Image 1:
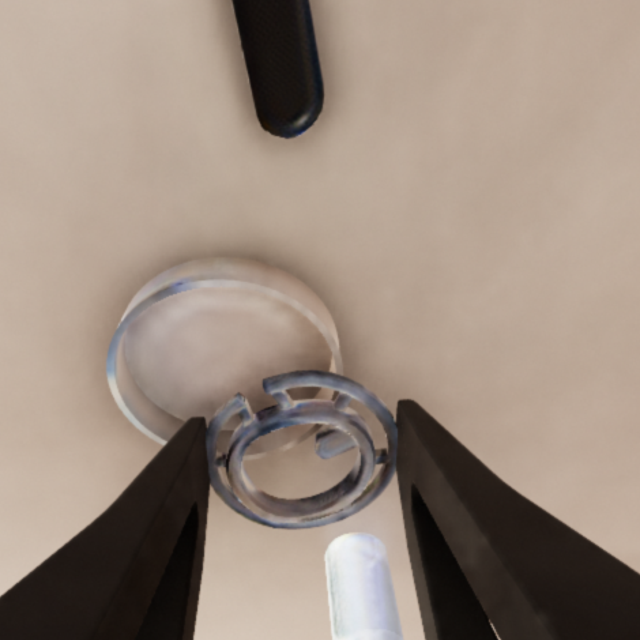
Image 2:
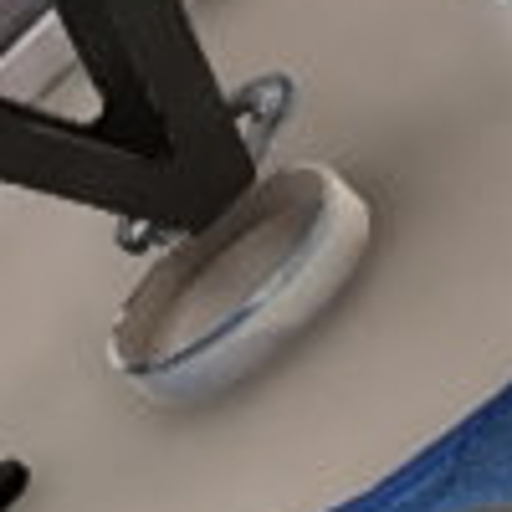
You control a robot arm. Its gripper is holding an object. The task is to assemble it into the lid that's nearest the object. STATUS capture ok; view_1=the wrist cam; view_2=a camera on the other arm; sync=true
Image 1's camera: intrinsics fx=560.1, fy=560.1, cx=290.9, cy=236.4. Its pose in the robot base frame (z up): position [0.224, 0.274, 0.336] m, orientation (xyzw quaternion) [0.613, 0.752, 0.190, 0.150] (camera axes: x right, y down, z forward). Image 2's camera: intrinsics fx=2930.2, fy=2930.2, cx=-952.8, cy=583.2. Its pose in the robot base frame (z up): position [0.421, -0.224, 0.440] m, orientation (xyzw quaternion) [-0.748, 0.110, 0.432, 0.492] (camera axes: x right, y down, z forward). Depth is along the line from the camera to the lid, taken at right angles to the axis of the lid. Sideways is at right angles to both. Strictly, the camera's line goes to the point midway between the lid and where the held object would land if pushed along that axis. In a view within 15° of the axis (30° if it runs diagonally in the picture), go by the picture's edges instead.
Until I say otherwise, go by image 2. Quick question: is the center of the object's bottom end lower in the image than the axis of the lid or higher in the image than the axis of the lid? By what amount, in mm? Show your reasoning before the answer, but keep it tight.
Leading end at (210, 170), lid at (217, 266)
Gap along the axis ≈ 8.6 mm
Pushed straight in, it lands at (244, 202)
Its miss has a component of 65.0 px up in the image
Scale that way ≈ 6.1 px/mm
Offset = 65.0 / 6.1 = 10.7 mm
=> 10.7 mm higher
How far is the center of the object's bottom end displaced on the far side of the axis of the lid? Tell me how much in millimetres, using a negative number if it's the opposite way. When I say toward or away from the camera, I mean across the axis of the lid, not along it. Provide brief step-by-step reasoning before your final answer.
Image 2: leading end at (210, 170), lid at (217, 266)
Image 1: leading end at (298, 449), lid at (225, 379)
Let g be the gap along the axis, d the offset away from image 2's camera, and s the offset downward in image 2
s ≈ -10.7 mm
In image 2 it looks 13.0 mm out along the axis: 0.94 g + 0.35 d = 13.0
In image 1 it looks 16.0 mm across the axis (right is positive): 0.98 d - 0.18 s = 16.0
Solving: g = 8.5 mm, d = 14.4 mm
=> 14.4
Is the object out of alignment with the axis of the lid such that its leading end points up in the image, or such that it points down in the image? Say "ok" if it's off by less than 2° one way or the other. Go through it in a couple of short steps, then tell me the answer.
Leading end at (210, 170)
10 mm back along its center line: (167, 135)
If it were straight, that would be at (170, 133)
The difference has a component of 4.0 px down in the image
At about 6.09 px/mm, that's 4.0 / 6.09 = 0.7 mm
Its tail end leans asin(0.7 / 10) = 4° that way, so its leading end points up in the image
=> up
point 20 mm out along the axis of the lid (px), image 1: (214, 460)
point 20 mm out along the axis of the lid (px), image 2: (136, 190)
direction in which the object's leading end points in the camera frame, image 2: [0.79, 0.60, 0.12]
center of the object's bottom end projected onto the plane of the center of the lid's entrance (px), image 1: (297, 416)
